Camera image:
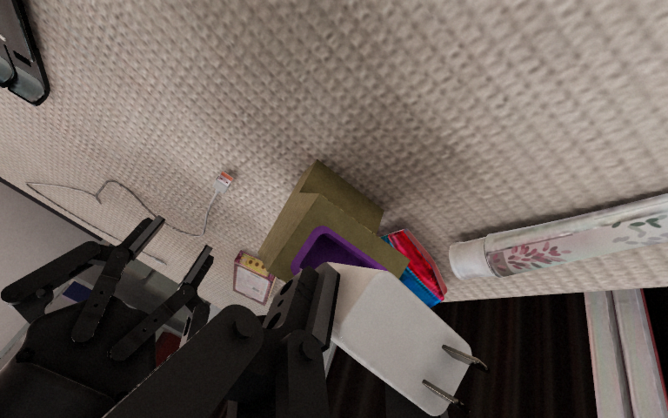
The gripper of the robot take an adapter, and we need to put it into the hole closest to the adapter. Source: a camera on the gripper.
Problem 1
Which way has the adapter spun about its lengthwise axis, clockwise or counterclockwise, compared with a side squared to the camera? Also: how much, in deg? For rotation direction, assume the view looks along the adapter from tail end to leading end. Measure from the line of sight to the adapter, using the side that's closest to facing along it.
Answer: clockwise, 13.0°
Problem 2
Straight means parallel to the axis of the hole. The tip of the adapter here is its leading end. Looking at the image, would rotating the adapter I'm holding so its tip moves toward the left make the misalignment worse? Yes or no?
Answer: Yes
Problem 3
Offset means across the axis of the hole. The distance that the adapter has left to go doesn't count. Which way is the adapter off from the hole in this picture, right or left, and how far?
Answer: Left, 15.1 mm
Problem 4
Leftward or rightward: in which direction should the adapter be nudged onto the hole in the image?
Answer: Rightward
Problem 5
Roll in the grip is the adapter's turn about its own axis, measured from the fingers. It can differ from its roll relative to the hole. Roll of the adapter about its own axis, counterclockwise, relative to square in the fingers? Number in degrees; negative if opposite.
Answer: 0.0
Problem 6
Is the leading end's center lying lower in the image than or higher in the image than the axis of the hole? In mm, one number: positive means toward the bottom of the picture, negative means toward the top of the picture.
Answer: 6.2
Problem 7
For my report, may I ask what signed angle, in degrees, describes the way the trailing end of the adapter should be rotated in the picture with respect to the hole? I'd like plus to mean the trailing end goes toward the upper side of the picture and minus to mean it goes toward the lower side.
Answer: -8.0°
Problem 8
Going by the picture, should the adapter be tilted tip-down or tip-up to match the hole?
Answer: tip-up
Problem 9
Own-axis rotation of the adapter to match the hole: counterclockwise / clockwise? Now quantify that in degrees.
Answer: counterclockwise, 7.3°
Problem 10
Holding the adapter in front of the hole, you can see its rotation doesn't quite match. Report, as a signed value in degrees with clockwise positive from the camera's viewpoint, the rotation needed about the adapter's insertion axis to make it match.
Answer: -7.3 degrees
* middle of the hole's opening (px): (342,272)
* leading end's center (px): (346,313)
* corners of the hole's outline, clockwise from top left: (323,229), (386,273), (361,312), (295,270)
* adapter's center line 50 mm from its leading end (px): (413,345)
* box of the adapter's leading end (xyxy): [288, 256, 398, 369]
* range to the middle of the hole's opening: 20.6 cm
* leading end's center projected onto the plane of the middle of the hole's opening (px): (318,284)
